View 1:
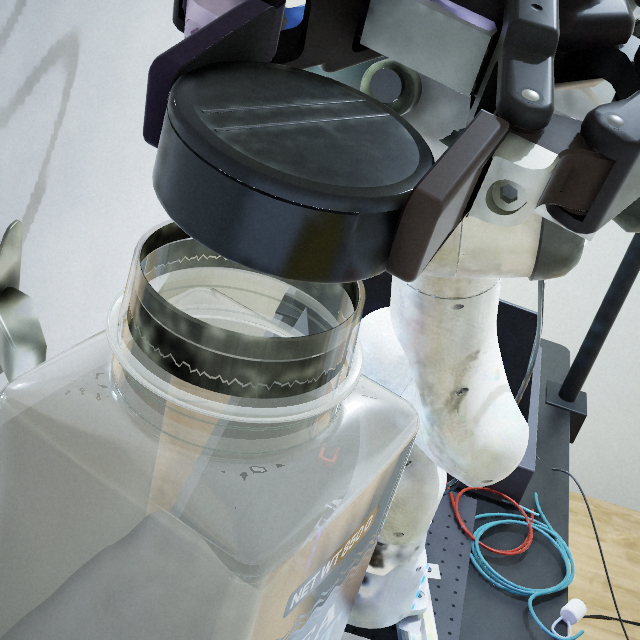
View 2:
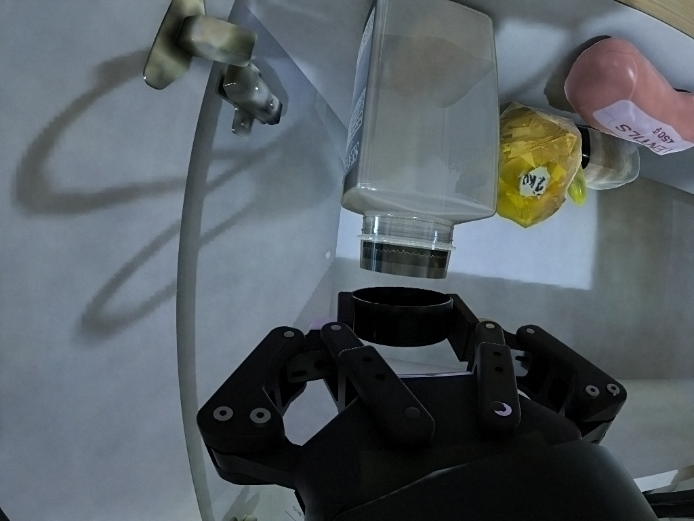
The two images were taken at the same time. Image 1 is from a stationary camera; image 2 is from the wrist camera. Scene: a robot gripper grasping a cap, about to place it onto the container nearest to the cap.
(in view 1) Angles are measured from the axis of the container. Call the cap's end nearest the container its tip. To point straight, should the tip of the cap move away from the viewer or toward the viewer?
toward
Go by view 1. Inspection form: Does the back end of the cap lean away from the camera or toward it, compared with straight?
The back end leans 3° toward the camera.
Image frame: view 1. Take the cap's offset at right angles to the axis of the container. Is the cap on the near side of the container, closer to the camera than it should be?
No
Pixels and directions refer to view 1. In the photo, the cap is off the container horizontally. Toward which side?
The right side
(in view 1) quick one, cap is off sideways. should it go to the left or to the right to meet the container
to the left
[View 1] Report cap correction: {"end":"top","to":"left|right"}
{"end":"top","to":"left"}
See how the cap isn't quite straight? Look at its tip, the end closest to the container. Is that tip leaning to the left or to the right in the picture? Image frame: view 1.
Left
